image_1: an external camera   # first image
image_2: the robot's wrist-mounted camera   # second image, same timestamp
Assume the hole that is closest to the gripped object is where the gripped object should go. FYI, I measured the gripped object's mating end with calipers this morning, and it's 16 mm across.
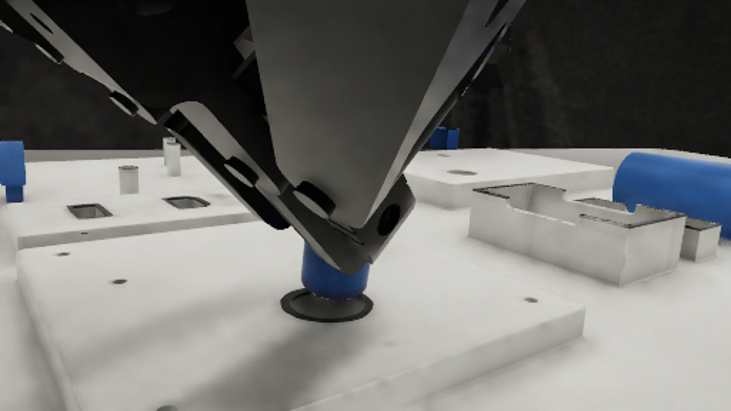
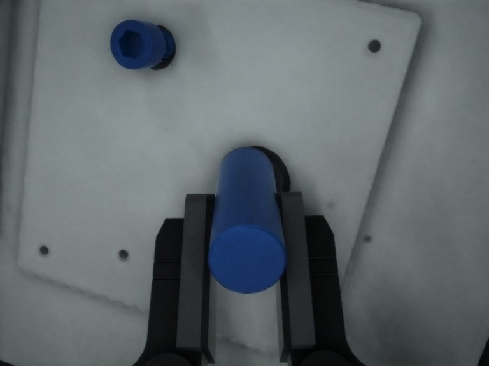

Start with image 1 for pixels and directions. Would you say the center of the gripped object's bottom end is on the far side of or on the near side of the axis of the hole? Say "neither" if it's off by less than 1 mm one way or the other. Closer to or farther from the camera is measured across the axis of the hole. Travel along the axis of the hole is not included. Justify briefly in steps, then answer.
Image 1: leading end at [334, 280], hole at [327, 303]
Image 2: leading end at [246, 172], hole at [254, 181]
Let g be the gap along the axis, d the offset away from image 1's camera, and s the offset to the right in image 1
s ≈ 1.3 mm
In image 1 it looks 5.3 mm out along the axis: 0.92 g + 0.38 d = 5.3
In image 2 it looks -3.5 mm across the axis (right is positive): -1.0 d + 0.09 s = -3.5
Solving: g = 4.3 mm, d = 3.6 mm
Answer: far side
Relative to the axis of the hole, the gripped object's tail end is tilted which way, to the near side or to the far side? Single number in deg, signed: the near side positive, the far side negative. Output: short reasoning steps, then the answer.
If it were straight, the gripped object would be seen about 70° from end-on
It's seen about 55° from end-on
Its tail end leans 70 - 55 = 15° to the near side, so its leading end points to the far side
Answer: 15
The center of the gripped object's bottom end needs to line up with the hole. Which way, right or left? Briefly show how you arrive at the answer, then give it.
Leading end at [334, 280], hole at [327, 303]
Gap along the axis ≈ 4.2 mm
Pushed straight in, it lands at [333, 297]
Its miss has a component of 5.4 px right
Scale that way ≈ 4.21 px/mm
Offset = 5.4 / 4.21 = 1.3 mm
Answer: left
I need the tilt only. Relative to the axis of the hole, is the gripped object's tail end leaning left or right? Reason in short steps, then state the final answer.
Leading end at [334, 280]
10 mm back along its center line: [338, 245]
If it were straight, that would be at [335, 240]
The difference has a component of 3.0 px right
At about 4.29 px/mm, that's 3.0 / 4.29 = 0.7 mm
Its tail end leans asin(0.7 / 10) = 4° that way, so its leading end points left
Answer: right
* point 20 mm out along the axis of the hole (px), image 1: [330, 220]
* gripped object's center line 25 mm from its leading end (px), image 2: [246, 208]
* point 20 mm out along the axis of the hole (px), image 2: [237, 198]
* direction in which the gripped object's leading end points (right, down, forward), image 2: [0.00, -0.38, 0.93]
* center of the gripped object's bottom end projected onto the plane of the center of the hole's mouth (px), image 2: [249, 169]
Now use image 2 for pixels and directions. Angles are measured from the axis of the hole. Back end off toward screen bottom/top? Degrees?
Toward screen bottom, 8°
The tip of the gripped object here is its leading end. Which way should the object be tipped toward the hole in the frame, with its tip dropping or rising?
dropping
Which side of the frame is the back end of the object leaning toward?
Right
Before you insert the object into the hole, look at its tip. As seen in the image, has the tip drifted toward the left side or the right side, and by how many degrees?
The left side, 13 degrees
